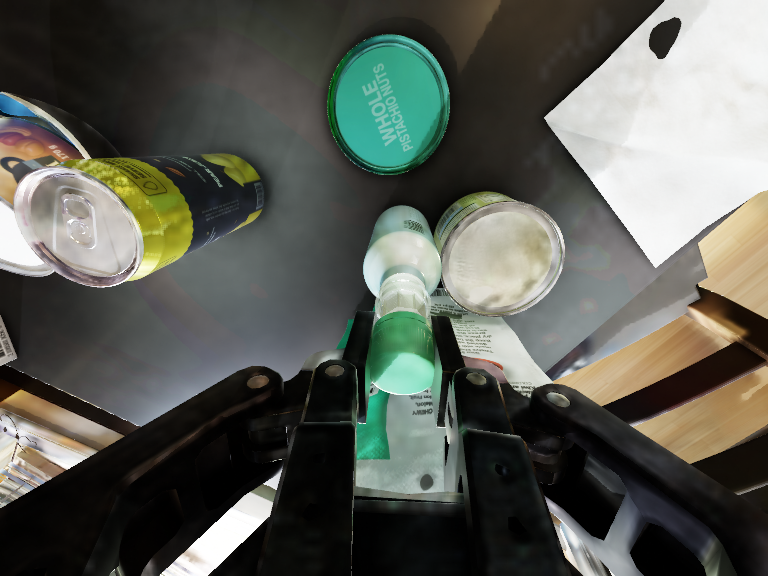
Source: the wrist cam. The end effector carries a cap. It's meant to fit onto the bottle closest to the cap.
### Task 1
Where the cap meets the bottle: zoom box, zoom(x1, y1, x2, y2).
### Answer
zoom(330, 280, 460, 410)
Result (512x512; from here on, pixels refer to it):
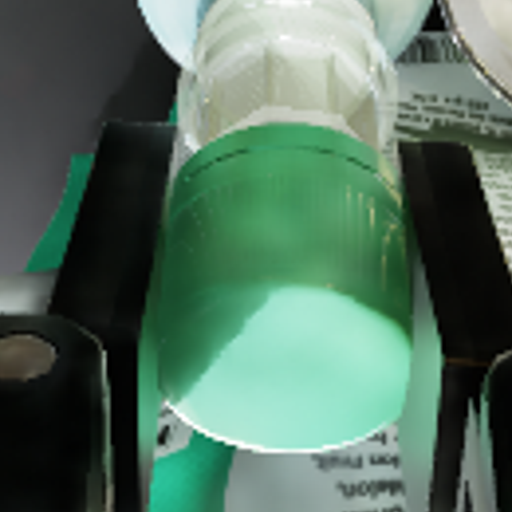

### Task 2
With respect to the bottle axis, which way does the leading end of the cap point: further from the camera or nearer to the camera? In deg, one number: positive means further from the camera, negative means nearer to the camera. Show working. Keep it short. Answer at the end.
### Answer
Leading end at [288, 214]
10 mm back along its center line: [286, 290]
If it were straight, that would be at [289, 272]
The difference has a component of 19.3 px further from the camera
At about 8.93 px/mm, that's 19.3 / 8.93 = 2.2 mm
Its rear end leans asin(2.2 / 10) = 13° that way, so its leading end points nearer to the camera
So: -13

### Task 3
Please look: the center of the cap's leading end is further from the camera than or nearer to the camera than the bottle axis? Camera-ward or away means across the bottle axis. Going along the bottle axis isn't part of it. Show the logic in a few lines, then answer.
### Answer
Leading end at [288, 214], bottle at [288, 187]
Gap along the axis ≈ 7.7 mm
Pushed straight on, it lands at [288, 174]
Its miss has a component of 13.2 px nearer to the camera
Scale that way ≈ 8.16 px/mm
Offset = 13.2 / 8.16 = 1.6 mm
So: nearer
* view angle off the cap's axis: 45 degrees
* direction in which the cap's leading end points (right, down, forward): [0.07, -0.60, 0.80]
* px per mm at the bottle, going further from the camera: 8.1
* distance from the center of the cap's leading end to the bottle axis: 1.6 mm
